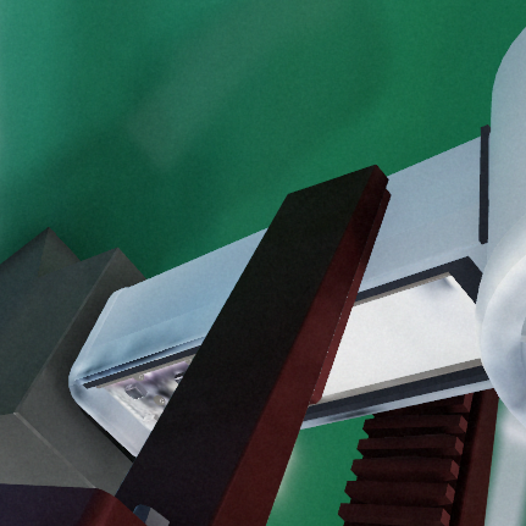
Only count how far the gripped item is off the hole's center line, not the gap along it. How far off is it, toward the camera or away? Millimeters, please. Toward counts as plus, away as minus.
+5.8 mm
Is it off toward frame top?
Yes
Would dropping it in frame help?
Yes
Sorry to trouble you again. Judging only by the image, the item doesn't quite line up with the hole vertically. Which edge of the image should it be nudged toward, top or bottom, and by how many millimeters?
Bottom, 2.7 mm
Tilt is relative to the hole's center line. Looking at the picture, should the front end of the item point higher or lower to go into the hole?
higher
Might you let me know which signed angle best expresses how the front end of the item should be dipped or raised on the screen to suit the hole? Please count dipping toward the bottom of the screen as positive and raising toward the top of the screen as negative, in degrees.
-3.8°
